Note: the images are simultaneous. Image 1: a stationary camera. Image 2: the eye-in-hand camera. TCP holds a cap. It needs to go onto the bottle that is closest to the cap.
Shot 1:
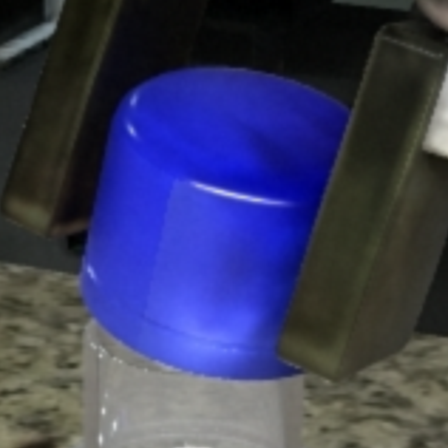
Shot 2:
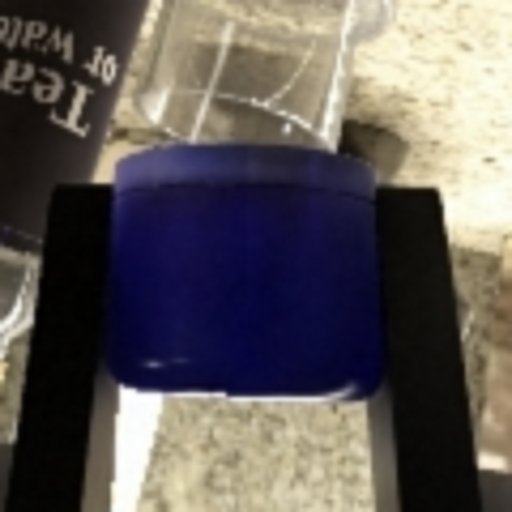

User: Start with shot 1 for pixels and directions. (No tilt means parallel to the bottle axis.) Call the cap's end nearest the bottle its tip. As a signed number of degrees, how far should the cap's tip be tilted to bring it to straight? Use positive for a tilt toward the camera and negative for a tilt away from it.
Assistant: +9.9°

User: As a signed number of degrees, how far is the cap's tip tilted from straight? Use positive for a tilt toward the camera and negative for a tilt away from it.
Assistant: -9.9°

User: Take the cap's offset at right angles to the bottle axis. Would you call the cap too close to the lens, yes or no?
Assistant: Yes

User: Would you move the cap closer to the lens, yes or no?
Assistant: No

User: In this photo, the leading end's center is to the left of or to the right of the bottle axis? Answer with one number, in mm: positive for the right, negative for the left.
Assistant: 2.2

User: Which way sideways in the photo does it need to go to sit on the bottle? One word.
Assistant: left

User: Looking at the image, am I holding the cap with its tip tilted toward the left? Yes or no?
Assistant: Yes

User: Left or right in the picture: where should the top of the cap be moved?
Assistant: Left
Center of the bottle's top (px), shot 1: [194, 334]
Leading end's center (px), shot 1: [214, 302]
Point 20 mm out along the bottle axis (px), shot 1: [197, 167]
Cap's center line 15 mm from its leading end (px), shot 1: [239, 187]
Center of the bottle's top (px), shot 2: [231, 128]
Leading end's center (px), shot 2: [244, 171]
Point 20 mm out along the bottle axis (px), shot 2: [188, 301]
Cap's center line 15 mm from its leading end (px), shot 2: [244, 310]
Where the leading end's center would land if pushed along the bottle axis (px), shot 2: [253, 134]
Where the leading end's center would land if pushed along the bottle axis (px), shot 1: [213, 339]
